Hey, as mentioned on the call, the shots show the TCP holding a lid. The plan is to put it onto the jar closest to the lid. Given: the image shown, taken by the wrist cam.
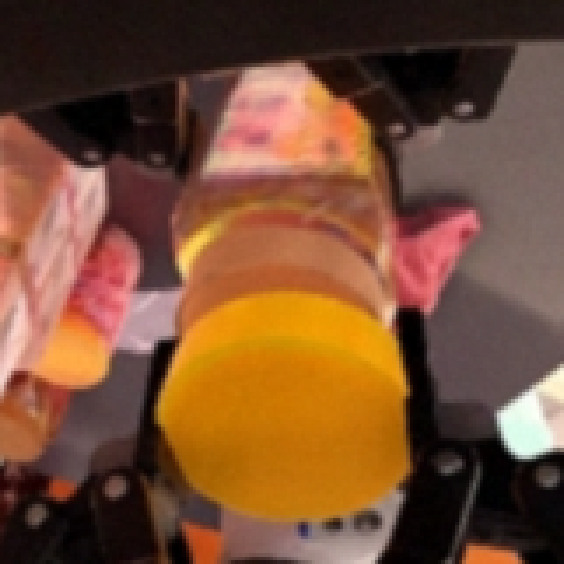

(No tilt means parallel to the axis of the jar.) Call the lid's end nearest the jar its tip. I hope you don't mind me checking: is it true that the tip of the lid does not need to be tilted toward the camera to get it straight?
No

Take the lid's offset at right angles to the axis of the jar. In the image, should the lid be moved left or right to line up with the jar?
Left

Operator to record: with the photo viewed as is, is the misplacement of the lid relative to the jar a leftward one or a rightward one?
Rightward
